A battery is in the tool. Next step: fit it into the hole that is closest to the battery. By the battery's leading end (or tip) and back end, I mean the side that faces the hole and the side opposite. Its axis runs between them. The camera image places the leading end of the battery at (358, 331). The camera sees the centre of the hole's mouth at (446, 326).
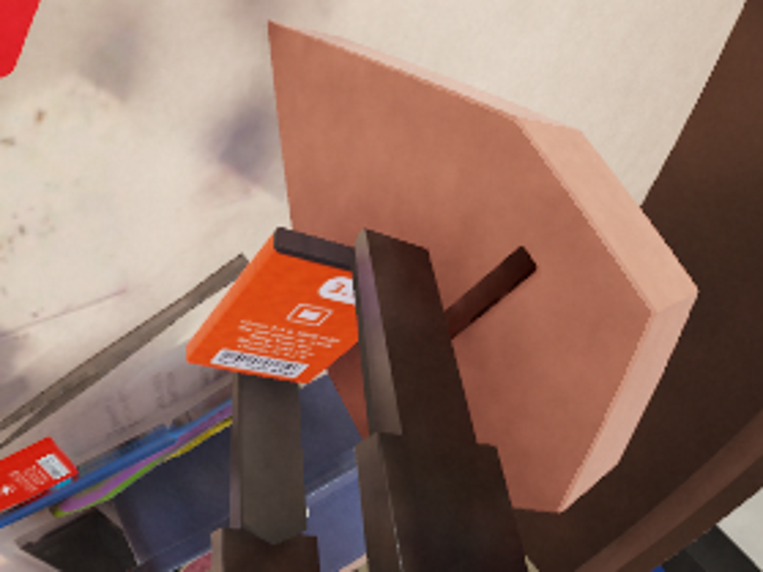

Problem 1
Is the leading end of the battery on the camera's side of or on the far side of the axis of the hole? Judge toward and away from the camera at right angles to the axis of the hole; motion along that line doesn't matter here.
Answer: Far side
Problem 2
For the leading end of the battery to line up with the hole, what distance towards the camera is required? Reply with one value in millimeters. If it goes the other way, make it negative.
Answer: 22.3
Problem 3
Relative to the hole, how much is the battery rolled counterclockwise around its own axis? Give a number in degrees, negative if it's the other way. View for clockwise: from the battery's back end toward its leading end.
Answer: -3
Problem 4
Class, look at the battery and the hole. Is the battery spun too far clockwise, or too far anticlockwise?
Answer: clockwise
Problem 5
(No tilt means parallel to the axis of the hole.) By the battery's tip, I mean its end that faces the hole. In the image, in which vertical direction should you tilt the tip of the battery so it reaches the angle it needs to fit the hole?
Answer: Up
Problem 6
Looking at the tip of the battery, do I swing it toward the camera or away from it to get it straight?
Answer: Away
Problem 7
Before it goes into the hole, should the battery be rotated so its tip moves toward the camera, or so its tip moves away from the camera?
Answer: It should be rotated so its tip moves away from the camera.
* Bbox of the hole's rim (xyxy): [371, 243, 539, 393]
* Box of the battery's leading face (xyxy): [306, 263, 425, 385]
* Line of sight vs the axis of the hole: 38°
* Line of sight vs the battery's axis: 59°
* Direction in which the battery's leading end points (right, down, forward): [0.83, 0.28, 0.49]
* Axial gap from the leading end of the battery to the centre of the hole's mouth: 4.6 mm
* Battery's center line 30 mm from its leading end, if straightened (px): (257, 351)
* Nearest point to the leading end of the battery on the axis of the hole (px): (434, 329)
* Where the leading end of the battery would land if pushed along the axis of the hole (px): (371, 328)
